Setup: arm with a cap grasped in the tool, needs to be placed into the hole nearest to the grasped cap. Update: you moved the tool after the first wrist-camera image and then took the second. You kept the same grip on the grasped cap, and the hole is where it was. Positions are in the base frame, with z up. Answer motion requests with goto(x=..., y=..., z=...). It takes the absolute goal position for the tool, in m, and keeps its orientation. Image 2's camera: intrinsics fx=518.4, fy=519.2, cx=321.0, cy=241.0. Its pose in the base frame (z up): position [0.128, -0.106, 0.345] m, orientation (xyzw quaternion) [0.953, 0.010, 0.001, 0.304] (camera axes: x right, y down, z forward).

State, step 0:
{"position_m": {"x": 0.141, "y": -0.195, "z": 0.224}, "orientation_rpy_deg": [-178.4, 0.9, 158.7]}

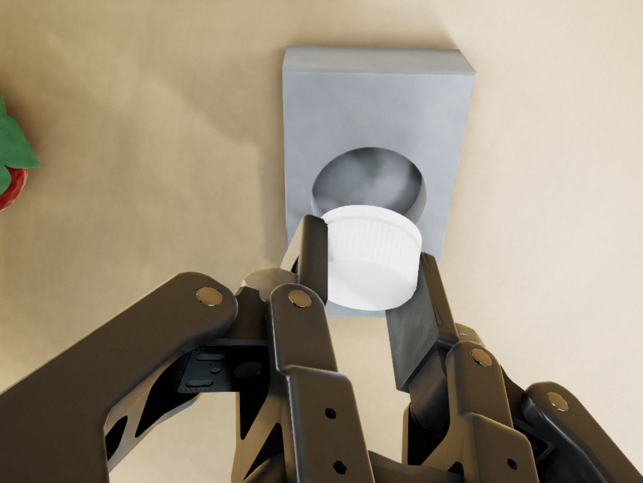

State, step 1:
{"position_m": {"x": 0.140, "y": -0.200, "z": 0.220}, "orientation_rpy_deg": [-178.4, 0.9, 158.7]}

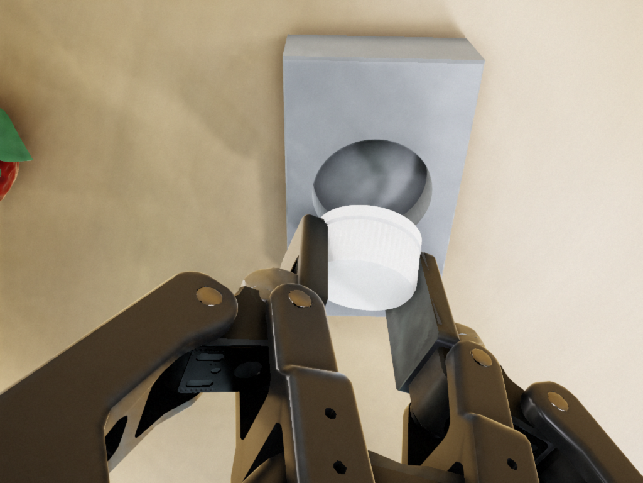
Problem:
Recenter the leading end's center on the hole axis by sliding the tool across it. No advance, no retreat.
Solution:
goto(x=0.142, y=-0.193, z=0.220)

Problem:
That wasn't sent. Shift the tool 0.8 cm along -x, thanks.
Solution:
goto(x=0.132, y=-0.200, z=0.220)

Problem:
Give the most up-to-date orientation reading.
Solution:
[-178.4, 0.9, 158.7]

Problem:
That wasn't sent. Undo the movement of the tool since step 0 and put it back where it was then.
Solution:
goto(x=0.141, y=-0.195, z=0.224)
